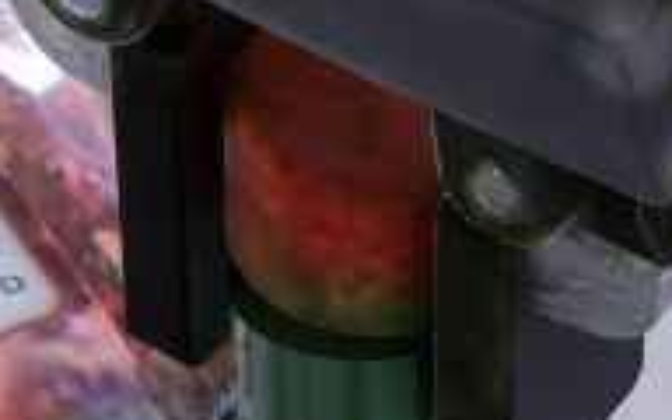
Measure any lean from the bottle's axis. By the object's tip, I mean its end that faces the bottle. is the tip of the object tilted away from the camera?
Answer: yes
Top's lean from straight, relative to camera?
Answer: 11.7° toward the camera.
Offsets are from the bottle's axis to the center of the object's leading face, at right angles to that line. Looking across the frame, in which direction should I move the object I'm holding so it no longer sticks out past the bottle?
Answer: To the left.
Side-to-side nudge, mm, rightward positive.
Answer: -2 mm
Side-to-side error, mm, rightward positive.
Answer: 2 mm
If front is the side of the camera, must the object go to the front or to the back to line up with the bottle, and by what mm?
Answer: To the front, 2 mm.
